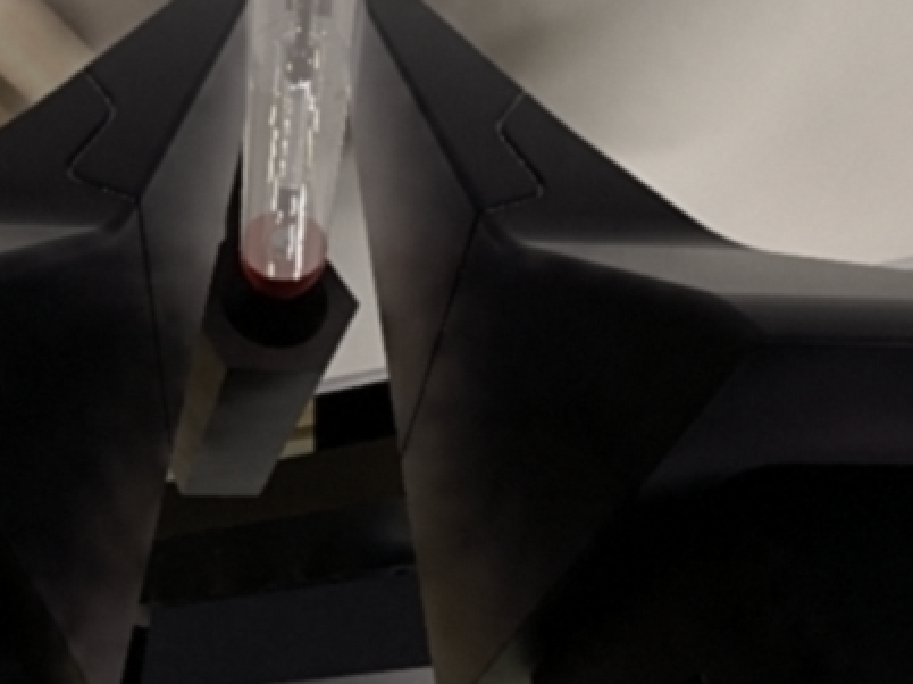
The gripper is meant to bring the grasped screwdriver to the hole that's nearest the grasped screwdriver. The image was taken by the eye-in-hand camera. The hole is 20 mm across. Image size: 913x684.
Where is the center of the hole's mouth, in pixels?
(274, 296)
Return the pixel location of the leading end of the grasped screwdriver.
(281, 272)
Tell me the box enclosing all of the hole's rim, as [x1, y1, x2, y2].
[219, 250, 327, 347]
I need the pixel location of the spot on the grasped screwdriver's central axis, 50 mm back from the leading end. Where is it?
(300, 55)
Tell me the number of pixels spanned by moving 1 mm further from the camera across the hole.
4.7
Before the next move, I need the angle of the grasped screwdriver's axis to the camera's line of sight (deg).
35 degrees
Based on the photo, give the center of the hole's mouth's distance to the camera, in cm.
13.5 cm
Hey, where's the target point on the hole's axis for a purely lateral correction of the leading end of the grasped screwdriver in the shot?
(277, 288)
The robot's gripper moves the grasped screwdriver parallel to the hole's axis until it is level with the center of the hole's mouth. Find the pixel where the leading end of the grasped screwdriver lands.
(278, 280)
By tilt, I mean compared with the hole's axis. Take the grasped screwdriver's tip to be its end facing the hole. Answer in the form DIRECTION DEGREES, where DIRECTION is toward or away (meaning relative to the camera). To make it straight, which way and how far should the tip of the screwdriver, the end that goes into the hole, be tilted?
toward 3
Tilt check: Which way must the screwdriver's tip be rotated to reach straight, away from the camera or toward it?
The tip must be rotated 3° toward the camera.
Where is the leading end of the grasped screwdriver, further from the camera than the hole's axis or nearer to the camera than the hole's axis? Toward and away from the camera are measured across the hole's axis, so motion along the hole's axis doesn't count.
Further
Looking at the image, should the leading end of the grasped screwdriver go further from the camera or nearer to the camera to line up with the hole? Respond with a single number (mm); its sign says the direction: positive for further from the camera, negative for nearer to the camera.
-3
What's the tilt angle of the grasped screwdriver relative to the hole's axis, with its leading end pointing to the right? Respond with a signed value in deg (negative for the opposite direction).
10
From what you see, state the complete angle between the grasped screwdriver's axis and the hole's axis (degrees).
10 degrees
